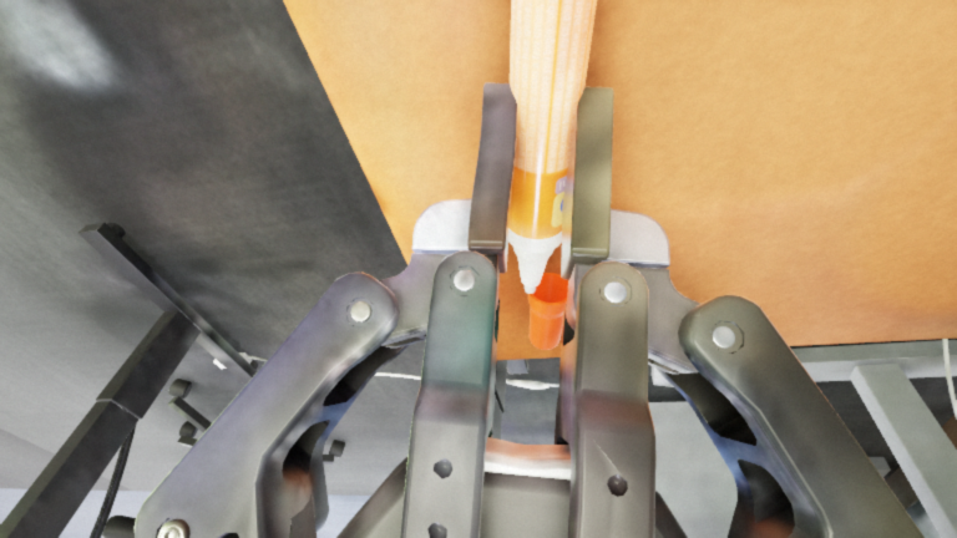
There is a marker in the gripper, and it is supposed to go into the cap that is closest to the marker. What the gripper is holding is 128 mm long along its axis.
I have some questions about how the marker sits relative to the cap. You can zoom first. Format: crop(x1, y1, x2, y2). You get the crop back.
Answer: crop(460, 220, 600, 360)
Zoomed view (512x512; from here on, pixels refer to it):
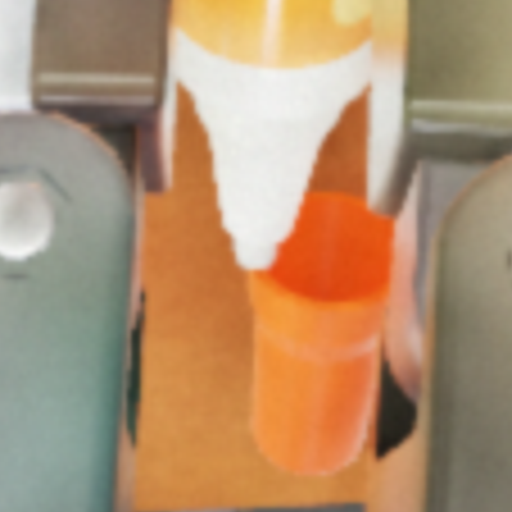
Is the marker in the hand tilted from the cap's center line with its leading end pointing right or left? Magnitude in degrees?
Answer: Left, 1°
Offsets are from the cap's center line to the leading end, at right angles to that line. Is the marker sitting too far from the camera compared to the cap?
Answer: No
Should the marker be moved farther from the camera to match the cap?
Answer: Yes
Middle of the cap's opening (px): (328,248)
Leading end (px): (254,259)
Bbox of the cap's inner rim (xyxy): [258, 198, 398, 302]
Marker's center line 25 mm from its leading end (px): (272,38)
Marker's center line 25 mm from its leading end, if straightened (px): (269,36)
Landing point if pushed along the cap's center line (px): (252,291)
